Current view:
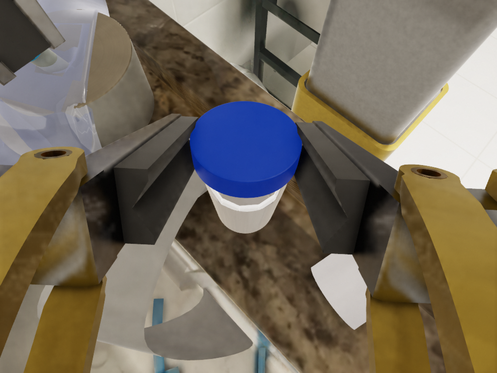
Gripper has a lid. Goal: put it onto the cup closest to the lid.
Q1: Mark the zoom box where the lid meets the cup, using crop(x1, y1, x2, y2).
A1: crop(140, 80, 350, 290)
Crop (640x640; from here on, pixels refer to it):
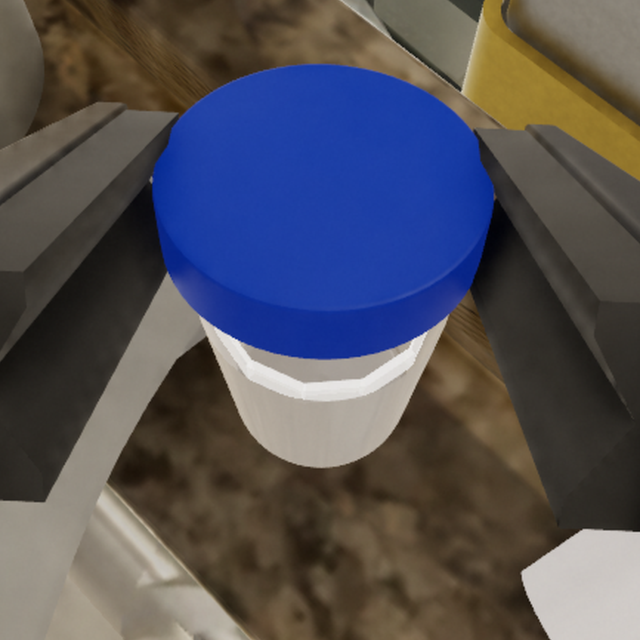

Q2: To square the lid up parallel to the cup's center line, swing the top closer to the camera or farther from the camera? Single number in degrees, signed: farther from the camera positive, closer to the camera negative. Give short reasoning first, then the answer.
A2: Leading end at (322, 224)
10 mm back along its center line: (324, 174)
If it were straight, that would be at (323, 187)
The difference has a component of 14.0 px farther from the camera
At about 6.51 px/mm, that's 14.0 / 6.51 = 2.2 mm
Its top leans asin(2.2 / 10) = 13° that way, so its leading end points closer to the camera
Answer: -13

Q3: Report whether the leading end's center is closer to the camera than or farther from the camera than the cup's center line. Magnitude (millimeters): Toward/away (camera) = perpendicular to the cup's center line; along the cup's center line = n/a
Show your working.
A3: Leading end at (322, 224), cup at (323, 282)
Gap along the axis ≈ 26.1 mm
Pushed straight on, it lands at (320, 300)
Its miss has a component of 18.1 px closer to the camera
Scale that way ≈ 5.35 px/mm
Offset = 18.1 / 5.35 = 3.4 mm
Answer: 3.4 mm closer

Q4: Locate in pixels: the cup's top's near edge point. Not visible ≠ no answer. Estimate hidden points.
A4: (320, 392)

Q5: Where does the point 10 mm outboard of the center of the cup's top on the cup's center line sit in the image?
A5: (324, 255)

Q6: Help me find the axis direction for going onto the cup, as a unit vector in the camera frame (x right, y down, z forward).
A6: [-0.02, 0.39, 0.92]

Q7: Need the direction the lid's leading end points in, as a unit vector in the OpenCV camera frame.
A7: [-0.04, 0.57, 0.82]

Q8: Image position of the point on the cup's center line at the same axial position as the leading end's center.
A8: (326, 203)
